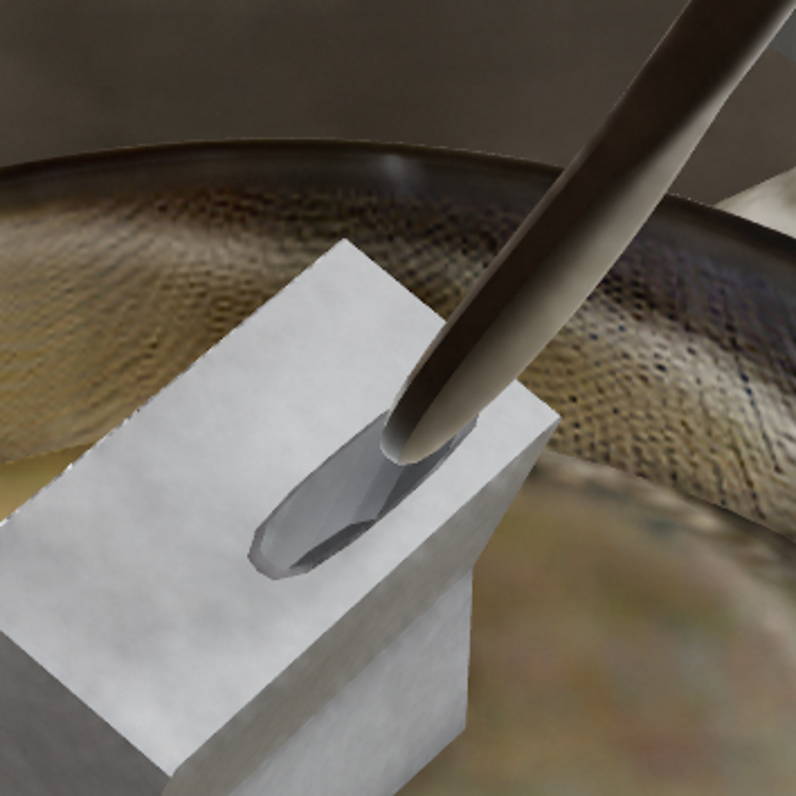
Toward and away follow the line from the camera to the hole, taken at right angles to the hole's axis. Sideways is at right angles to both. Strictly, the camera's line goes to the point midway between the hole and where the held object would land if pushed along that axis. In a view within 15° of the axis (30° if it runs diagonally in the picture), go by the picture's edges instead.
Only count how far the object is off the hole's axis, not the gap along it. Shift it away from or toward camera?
Away
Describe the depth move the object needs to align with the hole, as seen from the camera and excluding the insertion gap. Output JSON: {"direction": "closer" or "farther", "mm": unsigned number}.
{"direction": "farther", "mm": 12.9}
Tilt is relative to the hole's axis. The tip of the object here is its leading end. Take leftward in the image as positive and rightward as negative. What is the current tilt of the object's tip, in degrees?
5°
